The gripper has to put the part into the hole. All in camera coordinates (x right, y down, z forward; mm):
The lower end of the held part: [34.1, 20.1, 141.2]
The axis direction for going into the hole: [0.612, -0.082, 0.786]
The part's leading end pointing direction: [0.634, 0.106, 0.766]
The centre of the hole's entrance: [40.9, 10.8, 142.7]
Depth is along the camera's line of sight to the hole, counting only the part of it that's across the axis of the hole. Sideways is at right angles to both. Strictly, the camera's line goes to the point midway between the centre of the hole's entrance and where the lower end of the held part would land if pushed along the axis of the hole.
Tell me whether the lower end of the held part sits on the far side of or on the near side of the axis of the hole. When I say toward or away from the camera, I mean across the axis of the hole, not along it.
far side
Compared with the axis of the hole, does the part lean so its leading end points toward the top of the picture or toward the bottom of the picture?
down
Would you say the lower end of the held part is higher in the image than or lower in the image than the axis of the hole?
lower
